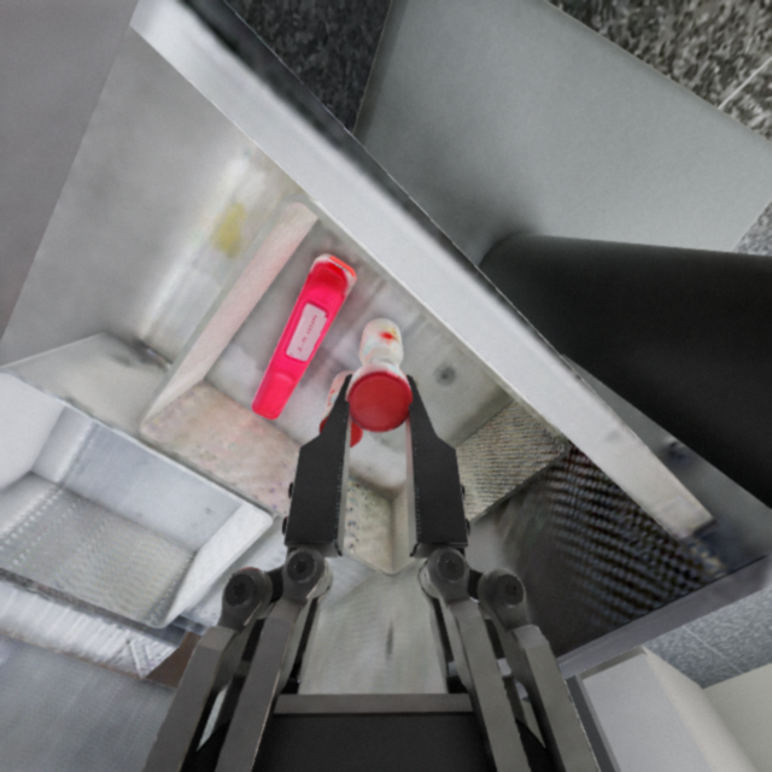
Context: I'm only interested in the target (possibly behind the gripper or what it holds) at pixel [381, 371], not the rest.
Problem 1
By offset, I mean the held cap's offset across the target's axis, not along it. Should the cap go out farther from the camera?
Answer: Yes
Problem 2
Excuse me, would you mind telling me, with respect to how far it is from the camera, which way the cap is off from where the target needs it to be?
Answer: Too near the camera
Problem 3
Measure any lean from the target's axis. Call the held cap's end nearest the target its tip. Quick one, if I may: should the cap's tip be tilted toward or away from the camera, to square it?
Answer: Toward
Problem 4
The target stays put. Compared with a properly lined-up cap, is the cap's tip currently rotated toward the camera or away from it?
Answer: The tip is rotated 9.2° away from the camera.
